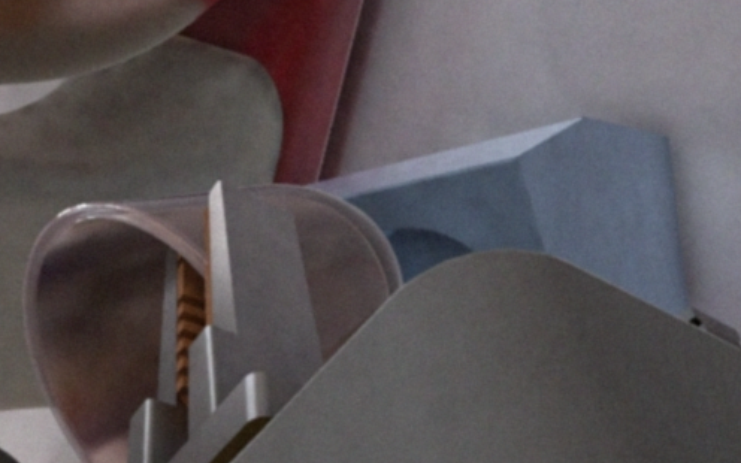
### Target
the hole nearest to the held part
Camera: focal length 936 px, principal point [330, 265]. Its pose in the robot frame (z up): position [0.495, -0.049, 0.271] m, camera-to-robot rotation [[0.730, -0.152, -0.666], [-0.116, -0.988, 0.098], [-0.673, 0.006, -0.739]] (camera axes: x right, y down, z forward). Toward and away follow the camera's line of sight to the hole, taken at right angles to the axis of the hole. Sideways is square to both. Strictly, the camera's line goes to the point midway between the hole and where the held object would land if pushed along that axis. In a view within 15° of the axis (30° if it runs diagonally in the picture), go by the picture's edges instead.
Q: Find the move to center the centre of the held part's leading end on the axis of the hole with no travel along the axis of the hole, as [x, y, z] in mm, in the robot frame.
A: [3.4, -23.3, -8.5]

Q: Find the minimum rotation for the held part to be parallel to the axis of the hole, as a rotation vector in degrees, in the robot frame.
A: [0, 0, 0]

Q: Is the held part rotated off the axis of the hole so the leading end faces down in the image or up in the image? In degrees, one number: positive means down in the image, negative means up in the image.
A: 0

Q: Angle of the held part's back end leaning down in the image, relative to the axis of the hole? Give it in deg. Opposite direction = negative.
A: 0

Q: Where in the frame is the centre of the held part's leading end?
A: [335, 272]

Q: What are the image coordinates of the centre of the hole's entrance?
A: [428, 329]

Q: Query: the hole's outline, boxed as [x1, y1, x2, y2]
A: [341, 227, 527, 426]

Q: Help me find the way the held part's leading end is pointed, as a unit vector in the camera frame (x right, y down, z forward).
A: [0.60, -0.34, 0.73]

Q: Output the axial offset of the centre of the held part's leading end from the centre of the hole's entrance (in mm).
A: 22.2 mm

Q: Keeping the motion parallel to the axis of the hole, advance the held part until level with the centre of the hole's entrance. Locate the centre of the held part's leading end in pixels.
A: [386, 242]

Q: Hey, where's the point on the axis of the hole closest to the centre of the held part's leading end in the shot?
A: [380, 366]
